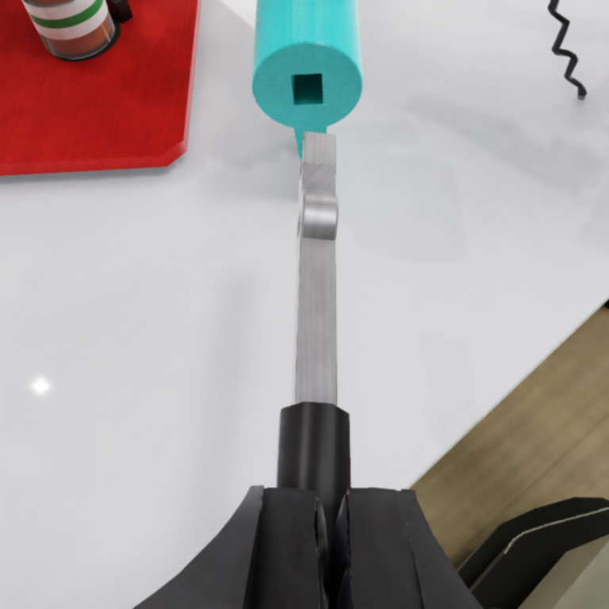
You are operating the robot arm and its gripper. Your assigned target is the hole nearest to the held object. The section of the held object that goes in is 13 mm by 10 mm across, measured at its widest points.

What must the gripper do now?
Swing the held object's back end 6 degrees away from the camera, pivoting on its leading end. Turn it 10 degrees counterclockwise, as seen from its back end. Move the held object 3 mm left and 10 mm away from the camera. Then guide it straight in.

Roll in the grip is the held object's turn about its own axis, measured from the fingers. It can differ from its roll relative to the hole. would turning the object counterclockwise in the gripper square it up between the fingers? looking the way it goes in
yes

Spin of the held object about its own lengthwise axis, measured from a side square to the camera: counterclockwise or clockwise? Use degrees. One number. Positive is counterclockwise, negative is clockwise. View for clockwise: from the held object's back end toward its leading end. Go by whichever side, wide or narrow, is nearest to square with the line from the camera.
-7
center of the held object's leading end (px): (317, 148)
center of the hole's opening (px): (307, 89)
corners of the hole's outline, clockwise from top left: (290, 75), (321, 73), (323, 103), (293, 105)
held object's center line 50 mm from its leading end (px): (315, 271)
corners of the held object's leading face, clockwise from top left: (304, 130), (335, 134), (329, 164), (299, 161)
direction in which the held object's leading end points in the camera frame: [0.02, -0.82, 0.57]
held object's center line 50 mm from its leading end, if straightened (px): (319, 281)
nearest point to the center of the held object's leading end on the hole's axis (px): (307, 168)
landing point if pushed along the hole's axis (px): (316, 67)
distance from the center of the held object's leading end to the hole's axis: 10 mm
